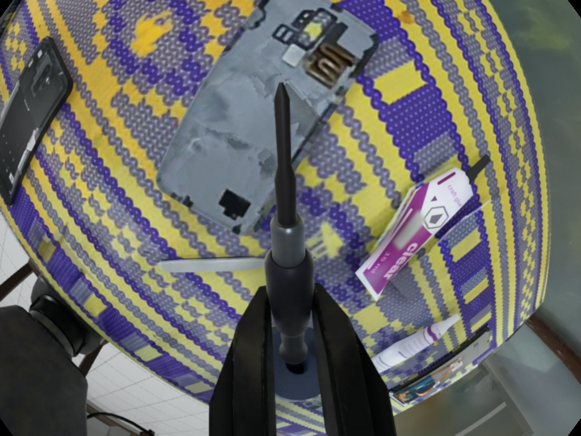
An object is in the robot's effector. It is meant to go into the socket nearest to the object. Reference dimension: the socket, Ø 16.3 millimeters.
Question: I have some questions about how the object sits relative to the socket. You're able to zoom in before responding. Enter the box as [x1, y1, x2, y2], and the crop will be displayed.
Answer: [250, 300, 350, 400]
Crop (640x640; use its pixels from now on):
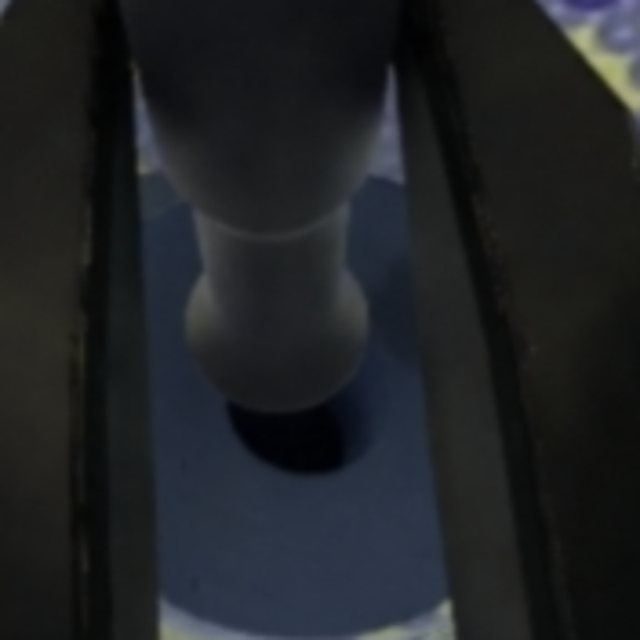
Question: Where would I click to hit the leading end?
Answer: [277, 330]
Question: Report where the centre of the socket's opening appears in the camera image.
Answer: [308, 398]
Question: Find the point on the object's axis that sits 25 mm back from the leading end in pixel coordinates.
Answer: [273, 247]
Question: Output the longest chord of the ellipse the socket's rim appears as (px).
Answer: 166
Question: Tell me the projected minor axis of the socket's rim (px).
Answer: 152
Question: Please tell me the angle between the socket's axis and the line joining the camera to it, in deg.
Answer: 13
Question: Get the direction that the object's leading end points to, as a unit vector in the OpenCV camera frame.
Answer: [0.02, 0.72, 0.69]
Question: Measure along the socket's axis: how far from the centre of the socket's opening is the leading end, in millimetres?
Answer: Hard to tell when looking along the axis: probably 18 to 36 mm. A side view would settle it.
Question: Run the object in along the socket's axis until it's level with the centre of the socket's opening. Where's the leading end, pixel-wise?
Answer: [255, 378]
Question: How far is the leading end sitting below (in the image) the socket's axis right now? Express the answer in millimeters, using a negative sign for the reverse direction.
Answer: -2.1
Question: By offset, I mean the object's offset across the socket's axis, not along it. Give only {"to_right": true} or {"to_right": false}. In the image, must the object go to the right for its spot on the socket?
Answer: {"to_right": true}
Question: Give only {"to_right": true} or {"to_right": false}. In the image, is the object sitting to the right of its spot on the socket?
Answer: {"to_right": false}
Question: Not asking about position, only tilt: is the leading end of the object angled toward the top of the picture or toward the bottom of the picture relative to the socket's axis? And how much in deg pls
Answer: 1 degree down
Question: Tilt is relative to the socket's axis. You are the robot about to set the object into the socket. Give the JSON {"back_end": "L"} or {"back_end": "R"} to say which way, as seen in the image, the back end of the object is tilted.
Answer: {"back_end": "L"}
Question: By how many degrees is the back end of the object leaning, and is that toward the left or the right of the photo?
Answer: 7°, toward the left.
